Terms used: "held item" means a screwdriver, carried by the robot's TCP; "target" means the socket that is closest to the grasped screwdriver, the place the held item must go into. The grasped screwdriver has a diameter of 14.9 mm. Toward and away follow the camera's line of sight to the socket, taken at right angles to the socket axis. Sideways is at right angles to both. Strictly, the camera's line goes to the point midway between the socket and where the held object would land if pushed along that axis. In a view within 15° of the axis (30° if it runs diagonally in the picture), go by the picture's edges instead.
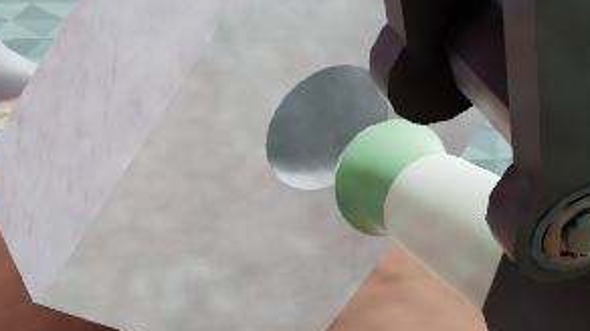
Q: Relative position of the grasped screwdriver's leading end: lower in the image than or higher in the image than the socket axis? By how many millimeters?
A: 0.5 mm higher
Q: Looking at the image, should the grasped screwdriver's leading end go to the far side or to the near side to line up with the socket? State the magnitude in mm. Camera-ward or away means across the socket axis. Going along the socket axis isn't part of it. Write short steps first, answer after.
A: Leading end at (384, 174), socket at (328, 129)
Gap along the axis ≈ 15.9 mm
Pushed straight in, it lands at (321, 118)
Its miss has a component of 12.0 px to the near side
Scale that way ≈ 5.52 px/mm
Offset = 12.0 / 5.52 = 2.2 mm
Answer: 2.2 mm to the far side
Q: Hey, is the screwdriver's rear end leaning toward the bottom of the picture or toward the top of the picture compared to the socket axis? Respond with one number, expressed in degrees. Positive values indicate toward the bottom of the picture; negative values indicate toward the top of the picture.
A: -5
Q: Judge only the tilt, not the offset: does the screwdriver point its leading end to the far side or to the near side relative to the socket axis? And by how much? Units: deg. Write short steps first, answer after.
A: Leading end at (384, 174)
20 mm back along its center line: (469, 227)
If it were straight, that would be at (483, 262)
The difference has a component of 29.3 px to the near side
At about 5.96 px/mm, that's 29.3 / 5.96 = 4.9 mm
Its rear end leans asin(4.9 / 20) = 14° that way, so its leading end points to the far side
Answer: 14° to the far side
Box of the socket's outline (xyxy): [265, 64, 388, 189]
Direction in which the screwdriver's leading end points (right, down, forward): [-0.22, -0.35, 0.91]
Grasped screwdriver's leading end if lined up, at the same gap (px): (390, 185)
